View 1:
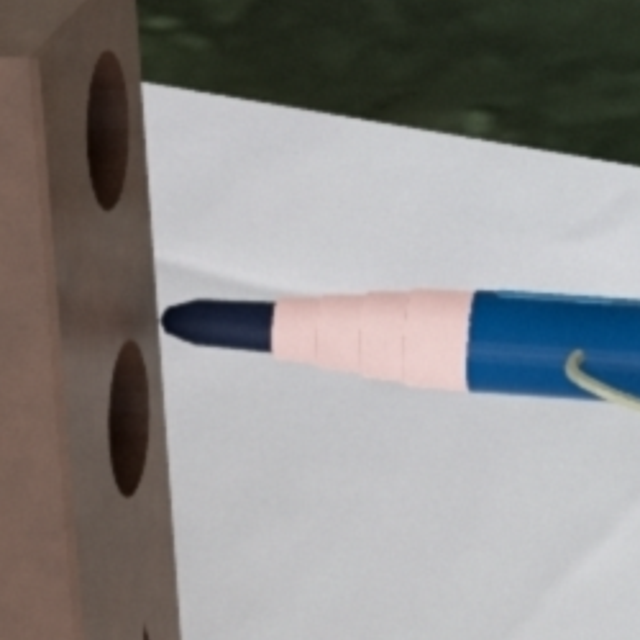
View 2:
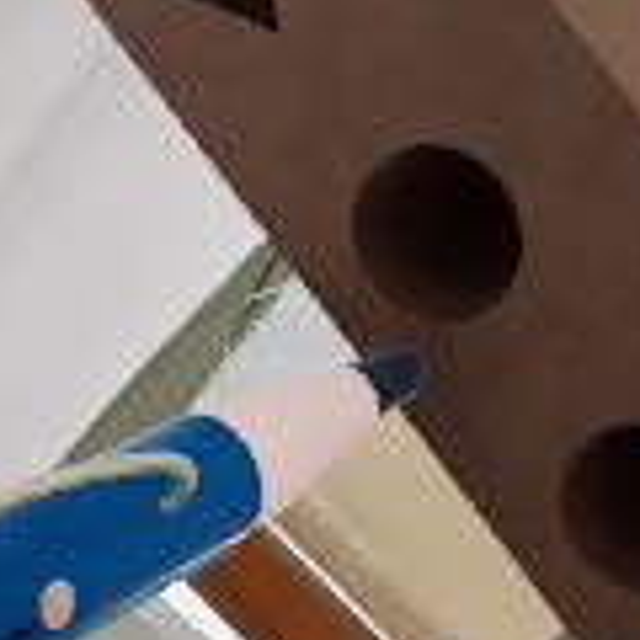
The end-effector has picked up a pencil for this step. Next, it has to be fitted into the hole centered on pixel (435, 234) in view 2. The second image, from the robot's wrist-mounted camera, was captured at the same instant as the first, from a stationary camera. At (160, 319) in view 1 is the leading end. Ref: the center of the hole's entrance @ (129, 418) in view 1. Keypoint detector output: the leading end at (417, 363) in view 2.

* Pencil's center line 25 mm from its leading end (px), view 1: (525, 345)
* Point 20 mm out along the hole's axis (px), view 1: (420, 423)
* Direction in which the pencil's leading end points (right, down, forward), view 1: [-1.00, -0.07, 0.05]
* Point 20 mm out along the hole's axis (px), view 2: (279, 336)
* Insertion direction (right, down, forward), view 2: [0.51, -0.21, 0.83]
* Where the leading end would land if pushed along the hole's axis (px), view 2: (424, 357)
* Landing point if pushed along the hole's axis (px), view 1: (144, 319)
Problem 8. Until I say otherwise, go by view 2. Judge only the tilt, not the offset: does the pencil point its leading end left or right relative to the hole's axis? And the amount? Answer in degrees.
Right, 6°
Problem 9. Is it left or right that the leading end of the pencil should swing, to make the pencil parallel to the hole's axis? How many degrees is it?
Left, 6°
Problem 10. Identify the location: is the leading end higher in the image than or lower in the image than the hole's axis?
Lower
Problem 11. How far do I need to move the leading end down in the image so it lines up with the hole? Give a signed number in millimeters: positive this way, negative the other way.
-7.6
